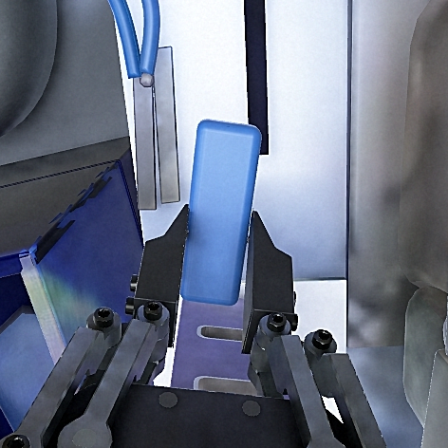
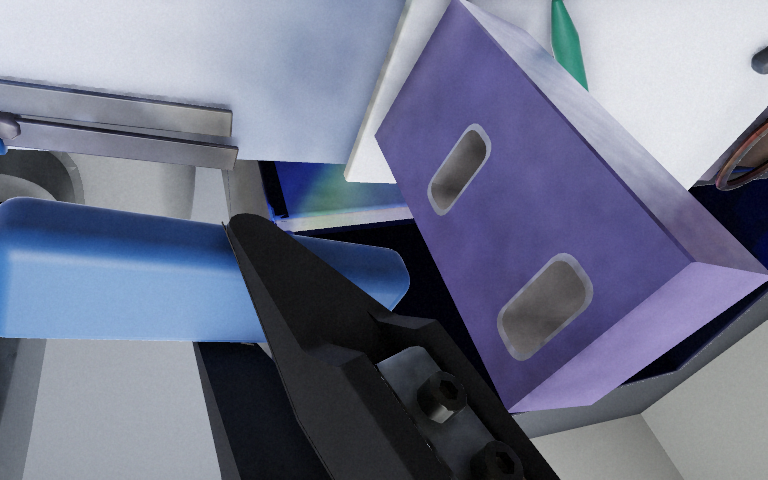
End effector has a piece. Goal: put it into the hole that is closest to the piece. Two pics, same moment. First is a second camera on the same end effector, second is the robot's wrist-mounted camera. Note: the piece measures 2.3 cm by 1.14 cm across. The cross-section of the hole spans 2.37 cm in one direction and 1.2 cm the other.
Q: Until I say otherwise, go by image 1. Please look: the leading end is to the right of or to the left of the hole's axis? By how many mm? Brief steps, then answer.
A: Leading end at [208, 301], hole at [228, 387]
Gap along the axis ≈ 31.6 mm
Pushed straight in, it lands at [200, 372]
Its miss has a component of 29.8 px left
Scale that way ≈ 2.5 px/mm
Offset = 29.8 / 2.5 = 11.9 mm
Answer: left, 11.9 mm
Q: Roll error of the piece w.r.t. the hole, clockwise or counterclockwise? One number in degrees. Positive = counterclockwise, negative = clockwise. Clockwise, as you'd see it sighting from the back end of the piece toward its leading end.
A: +1
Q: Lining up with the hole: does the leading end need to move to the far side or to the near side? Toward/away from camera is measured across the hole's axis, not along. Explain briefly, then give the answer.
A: Image 1: leading end at [208, 301], hole at [228, 387]
Image 2: leading end at [386, 298], hole at [540, 308]
Let g be the gap along the axis, d the offset away from image 1's camera, and s the offset to the right in image 1
s ≈ -11.9 mm
In image 1 it looks 31.3 mm out along the axis: 0.86 g + 0.51 d + 0.02 s = 31.3
In image 2 it looks 0.0 mm across the axis (down is positive): -0.81 d - 0.58 s = 0.0
Solving: g = 31.6 mm, d = 8.5 mm
Answer: near side
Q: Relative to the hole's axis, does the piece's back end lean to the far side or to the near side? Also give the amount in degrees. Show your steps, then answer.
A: Leading end at [208, 301]
50 mm back along its center line: [224, 173]
If it were straight, that would be at [224, 173]
The difference has a component of 0.3 px to the far side
At about 0.5 px/mm, that's 0.3 / 0.5 = 0.6 mm
Its back end leans asin(0.6 / 50) = 1° that way, so its leading end points to the near side
Answer: far side, 1 degree
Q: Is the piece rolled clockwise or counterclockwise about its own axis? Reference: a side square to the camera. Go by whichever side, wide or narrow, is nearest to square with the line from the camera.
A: counterclockwise
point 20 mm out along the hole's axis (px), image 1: [234, 341]
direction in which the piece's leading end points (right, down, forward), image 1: [-0.13, 0.94, 0.33]
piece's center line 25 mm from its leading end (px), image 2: [274, 289]
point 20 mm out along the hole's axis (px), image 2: [474, 304]
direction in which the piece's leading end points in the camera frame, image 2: [0.83, 0.13, 0.54]
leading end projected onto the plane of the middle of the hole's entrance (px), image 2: [492, 305]
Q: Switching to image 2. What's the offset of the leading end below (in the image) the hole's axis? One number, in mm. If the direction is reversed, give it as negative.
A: 0.0
